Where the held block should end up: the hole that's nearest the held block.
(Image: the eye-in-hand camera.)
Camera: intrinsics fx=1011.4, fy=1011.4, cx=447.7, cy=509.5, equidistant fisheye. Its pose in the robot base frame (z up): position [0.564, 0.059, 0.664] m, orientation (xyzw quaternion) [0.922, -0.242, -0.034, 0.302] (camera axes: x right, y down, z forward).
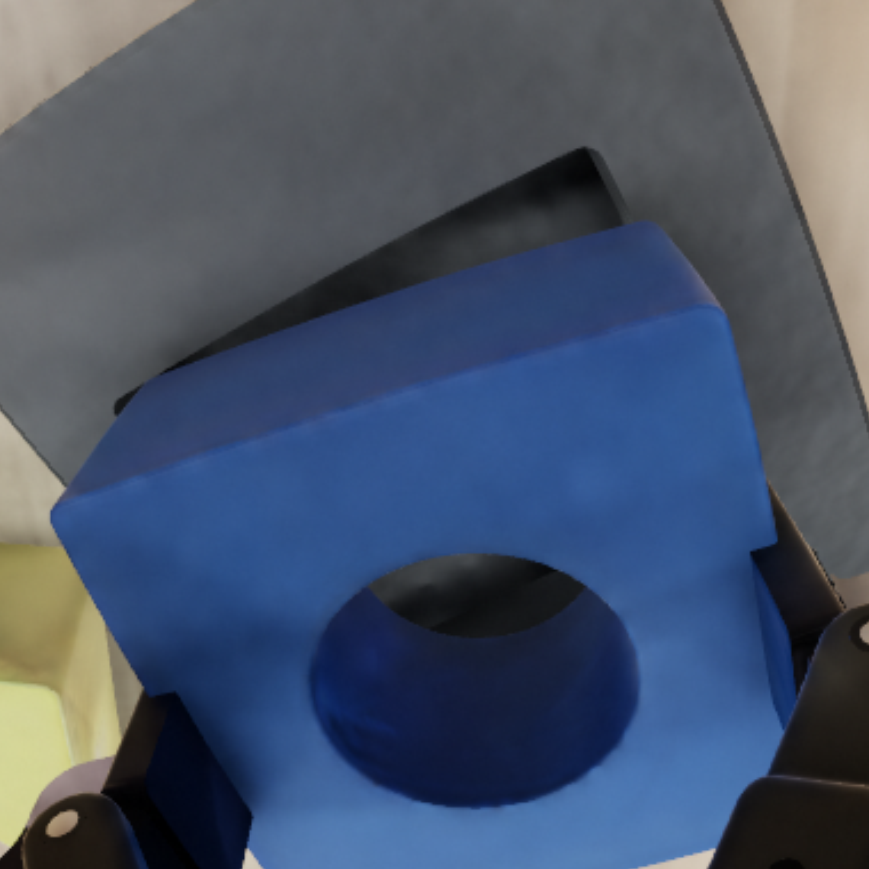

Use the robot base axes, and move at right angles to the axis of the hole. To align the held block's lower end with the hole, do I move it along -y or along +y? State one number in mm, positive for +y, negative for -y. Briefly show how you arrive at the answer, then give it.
Move right ≈ 0.3 mm, along [0.95, -0.32, 0.00]
Move farther from the camera ≈ -1.8 mm, along [-0.32, -0.95, 0.00]
y: 0.3 × -0.32 + -1.8 × -0.95 = 1.6 mm
Answer: +1.6
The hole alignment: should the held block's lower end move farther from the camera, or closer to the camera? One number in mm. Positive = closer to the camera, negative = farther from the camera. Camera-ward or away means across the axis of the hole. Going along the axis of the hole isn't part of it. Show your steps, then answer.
Leading end at [473, 530], hole at [467, 482]
Gap along the axis ≈ 10.1 mm
Pushed straight in, it lands at [466, 491]
Its miss has a component of 9.6 px farther from the camera
Scale that way ≈ 5.34 px/mm
Offset = 9.6 / 5.34 = 1.8 mm
Answer: +1.8
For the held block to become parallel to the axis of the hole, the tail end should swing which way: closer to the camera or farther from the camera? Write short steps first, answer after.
If it were straight, the held block would be seen about 37° from end-on
It's seen about 30° from end-on
Its tail end leans 37 - 30 = 7° closer to the camera, so its leading end points farther from the camera
Answer: farther
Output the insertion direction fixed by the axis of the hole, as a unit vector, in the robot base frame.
[0.00, 0.00, -1.00]
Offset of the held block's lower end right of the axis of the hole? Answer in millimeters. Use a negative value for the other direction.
-0.3
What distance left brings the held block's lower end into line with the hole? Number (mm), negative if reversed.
-0.3
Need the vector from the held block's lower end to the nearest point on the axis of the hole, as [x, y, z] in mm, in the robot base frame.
[0.9, 1.6, 0.0]
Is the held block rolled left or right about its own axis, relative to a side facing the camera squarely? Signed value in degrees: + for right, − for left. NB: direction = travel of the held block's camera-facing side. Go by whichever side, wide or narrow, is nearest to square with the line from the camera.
-18
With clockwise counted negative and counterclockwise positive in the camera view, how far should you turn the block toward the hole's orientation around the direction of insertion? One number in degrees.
+9°
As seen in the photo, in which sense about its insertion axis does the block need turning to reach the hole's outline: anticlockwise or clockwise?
anticlockwise
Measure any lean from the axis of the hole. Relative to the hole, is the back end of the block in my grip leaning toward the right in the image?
No
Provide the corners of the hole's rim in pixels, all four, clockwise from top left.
[104, 405], [596, 136], [774, 548], [375, 727]
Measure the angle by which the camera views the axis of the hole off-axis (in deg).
34
